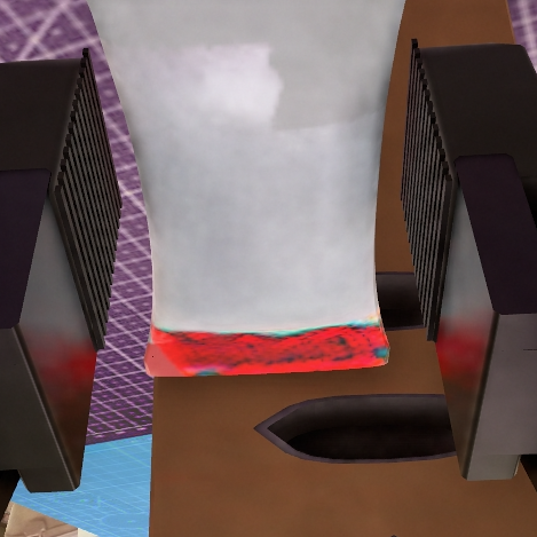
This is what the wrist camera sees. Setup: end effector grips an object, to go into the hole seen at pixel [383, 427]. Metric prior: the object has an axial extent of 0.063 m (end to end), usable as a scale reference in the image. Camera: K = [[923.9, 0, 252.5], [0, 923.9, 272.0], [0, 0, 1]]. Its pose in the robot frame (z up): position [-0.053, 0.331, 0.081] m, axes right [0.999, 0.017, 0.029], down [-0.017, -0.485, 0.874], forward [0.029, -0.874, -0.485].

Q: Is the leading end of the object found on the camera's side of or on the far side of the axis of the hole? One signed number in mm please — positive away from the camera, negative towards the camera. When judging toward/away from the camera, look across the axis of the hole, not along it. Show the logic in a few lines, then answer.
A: Leading end at (267, 370), hole at (383, 427)
Gap along the axis ≈ 22.2 mm
Pushed straight in, it lands at (269, 434)
Its miss has a component of 22.9 px towards the camera
Scale that way ≈ 7.04 px/mm
Offset = 22.9 / 7.04 = 3.3 mm
Final answer: -3.3
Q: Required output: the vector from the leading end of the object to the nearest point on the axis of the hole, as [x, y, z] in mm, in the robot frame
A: [15.5, 0.7, -0.3]
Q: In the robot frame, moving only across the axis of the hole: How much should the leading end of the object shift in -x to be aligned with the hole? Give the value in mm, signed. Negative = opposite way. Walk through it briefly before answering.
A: Move right ≈ 15.2 mm, along [0.98, 0.04, 0.19]
Move away from the camera ≈ 3.2 mm, along [0.19, 0.01, -0.98]
x: 15.2 × 0.98 + 3.2 × 0.19 = 15.5 mm
Final answer: -15.5
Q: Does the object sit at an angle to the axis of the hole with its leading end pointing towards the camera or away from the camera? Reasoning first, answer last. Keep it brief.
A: If it were straight, the object would be seen about 23° from end-on
It's seen about 33° from end-on
Its rear end leans 33 - 23 = 10° away from the camera, so its leading end points towards the camera
Final answer: towards
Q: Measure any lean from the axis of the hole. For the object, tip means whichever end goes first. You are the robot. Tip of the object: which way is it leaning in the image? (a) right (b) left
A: a
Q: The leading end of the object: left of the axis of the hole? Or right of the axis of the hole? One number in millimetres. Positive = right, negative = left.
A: -15.2
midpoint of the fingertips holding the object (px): (255, 116)
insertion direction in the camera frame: [0.03, 0.48, 0.87]
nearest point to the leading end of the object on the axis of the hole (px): (402, 362)
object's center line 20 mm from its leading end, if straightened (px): (264, 288)
